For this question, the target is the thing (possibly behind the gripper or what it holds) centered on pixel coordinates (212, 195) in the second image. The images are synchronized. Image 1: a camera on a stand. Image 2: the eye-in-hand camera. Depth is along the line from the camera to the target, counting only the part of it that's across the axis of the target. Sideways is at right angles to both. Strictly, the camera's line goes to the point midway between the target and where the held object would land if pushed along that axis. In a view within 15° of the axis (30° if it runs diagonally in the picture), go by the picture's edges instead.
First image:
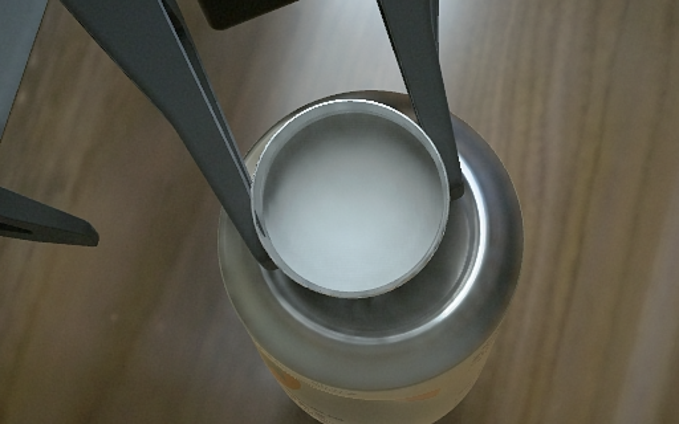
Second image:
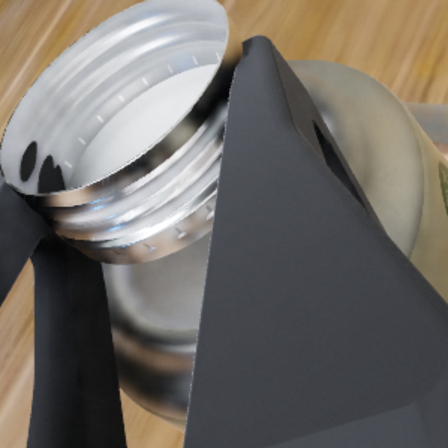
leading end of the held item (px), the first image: (354, 204)
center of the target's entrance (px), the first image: (370, 229)
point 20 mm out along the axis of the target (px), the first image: (368, 209)
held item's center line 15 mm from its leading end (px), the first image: (350, 198)
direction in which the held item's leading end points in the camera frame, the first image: [0.06, 0.07, 1.00]
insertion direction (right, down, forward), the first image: [0.03, 0.21, 0.98]
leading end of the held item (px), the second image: (173, 163)
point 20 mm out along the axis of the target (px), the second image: (136, 128)
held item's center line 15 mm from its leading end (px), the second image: (117, 95)
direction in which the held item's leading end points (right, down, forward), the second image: [0.53, 0.70, 0.48]
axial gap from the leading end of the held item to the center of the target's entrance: 14 mm
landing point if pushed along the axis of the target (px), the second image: (224, 208)
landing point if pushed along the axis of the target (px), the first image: (355, 217)

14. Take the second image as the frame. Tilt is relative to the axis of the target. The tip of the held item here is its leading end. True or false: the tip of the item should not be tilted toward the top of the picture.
False

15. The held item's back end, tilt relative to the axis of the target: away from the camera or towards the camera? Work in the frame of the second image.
away

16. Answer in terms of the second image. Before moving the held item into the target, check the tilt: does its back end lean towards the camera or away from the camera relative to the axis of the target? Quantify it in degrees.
away, 4°

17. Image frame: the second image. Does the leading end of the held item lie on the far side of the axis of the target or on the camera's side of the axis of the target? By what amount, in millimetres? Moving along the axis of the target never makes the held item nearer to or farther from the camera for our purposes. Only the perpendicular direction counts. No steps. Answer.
camera's side, 4 mm

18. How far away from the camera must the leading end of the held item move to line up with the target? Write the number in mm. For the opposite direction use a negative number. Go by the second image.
4

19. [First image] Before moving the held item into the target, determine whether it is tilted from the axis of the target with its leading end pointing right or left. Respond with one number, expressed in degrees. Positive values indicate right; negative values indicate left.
1
